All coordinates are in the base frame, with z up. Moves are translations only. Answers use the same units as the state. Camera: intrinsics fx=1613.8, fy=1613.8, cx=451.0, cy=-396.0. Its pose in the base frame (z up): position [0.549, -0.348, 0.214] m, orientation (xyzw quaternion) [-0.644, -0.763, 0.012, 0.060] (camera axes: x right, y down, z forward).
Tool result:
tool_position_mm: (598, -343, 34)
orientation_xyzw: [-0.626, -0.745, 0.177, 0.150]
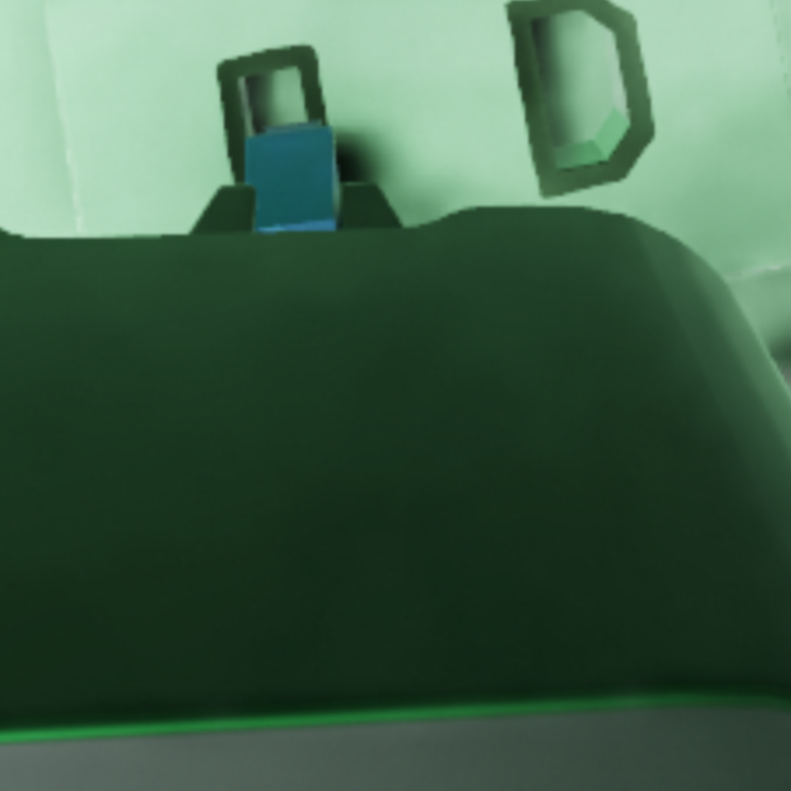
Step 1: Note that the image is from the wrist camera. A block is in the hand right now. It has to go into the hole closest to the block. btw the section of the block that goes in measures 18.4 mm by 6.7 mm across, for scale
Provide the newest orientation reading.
[-0.626, -0.745, 0.177, 0.150]
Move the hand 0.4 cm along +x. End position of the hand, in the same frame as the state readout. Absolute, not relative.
(602, -343, 34)
